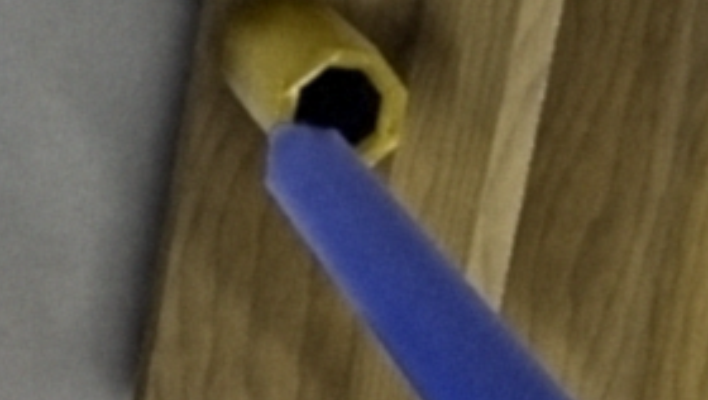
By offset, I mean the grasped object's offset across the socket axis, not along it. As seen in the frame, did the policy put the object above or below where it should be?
Above

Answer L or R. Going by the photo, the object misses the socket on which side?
L
